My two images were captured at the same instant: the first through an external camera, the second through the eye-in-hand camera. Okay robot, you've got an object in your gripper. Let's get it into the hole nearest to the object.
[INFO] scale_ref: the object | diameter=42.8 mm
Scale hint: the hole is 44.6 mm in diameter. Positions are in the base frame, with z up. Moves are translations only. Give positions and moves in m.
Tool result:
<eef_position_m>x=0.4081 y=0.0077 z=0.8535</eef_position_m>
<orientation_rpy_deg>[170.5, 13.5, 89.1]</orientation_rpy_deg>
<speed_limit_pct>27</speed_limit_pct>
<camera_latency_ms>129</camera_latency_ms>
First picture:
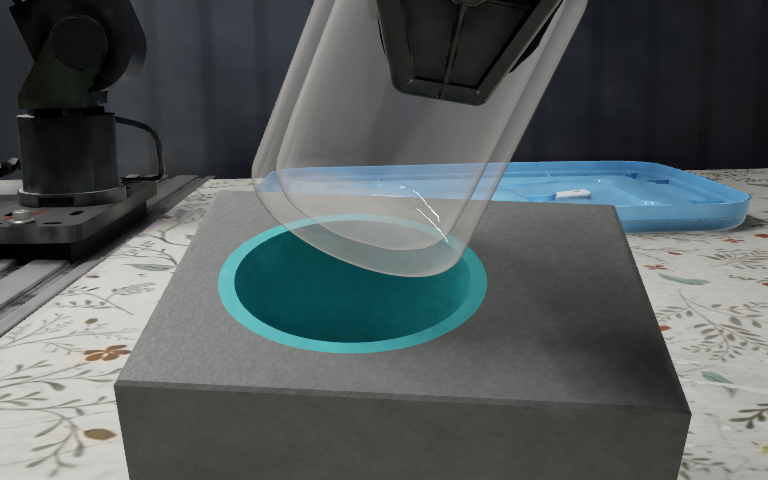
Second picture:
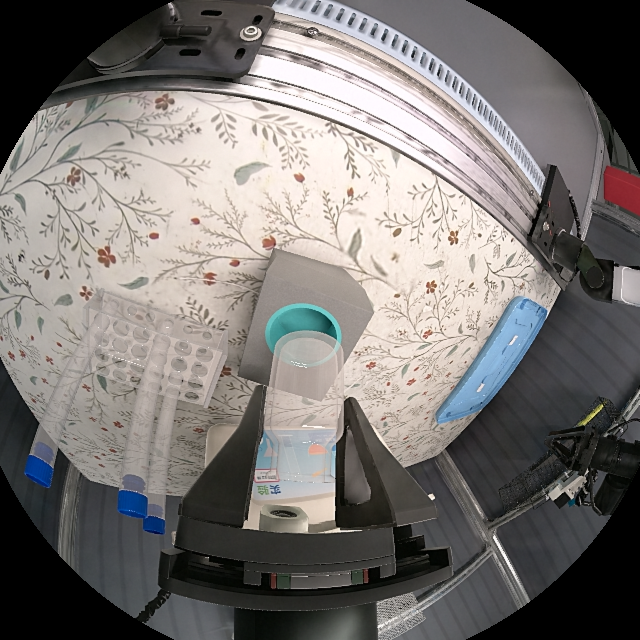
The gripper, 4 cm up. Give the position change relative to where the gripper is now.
x=0.0000 y=0.0000 z=0.0400
